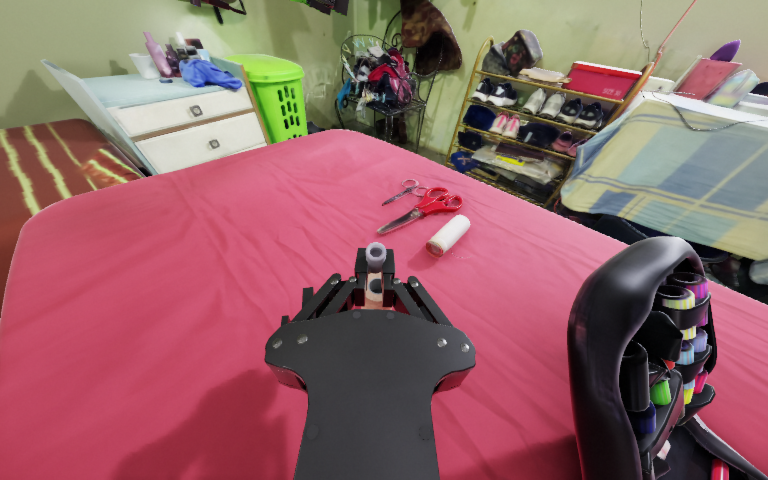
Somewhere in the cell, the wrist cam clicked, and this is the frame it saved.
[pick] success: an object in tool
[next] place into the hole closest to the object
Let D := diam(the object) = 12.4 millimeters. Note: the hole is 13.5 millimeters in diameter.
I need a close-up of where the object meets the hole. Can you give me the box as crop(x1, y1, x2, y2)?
crop(340, 210, 440, 310)
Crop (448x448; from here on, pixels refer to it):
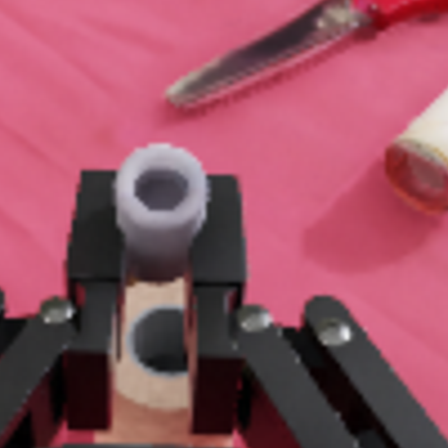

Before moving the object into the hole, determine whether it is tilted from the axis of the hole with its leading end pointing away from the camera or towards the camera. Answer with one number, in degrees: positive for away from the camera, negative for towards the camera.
19

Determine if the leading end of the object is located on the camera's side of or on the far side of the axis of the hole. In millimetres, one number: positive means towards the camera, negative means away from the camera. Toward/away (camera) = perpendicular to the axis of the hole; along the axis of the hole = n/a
-0.2

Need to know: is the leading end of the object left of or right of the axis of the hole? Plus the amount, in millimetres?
2.5 mm left

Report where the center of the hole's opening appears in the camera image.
(169, 340)

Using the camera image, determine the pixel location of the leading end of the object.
(158, 248)

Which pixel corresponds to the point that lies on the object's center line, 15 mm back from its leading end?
(160, 212)

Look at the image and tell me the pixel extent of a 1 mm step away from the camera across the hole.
5.0

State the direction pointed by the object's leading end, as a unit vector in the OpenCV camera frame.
[-0.05, 0.44, 0.90]

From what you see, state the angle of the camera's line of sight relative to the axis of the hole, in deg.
34

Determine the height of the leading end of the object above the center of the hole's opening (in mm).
24.4

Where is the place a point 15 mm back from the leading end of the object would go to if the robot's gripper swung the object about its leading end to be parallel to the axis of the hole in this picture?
(161, 182)

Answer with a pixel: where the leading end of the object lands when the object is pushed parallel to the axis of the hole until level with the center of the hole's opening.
(154, 338)

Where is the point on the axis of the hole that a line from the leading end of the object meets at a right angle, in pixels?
(175, 249)
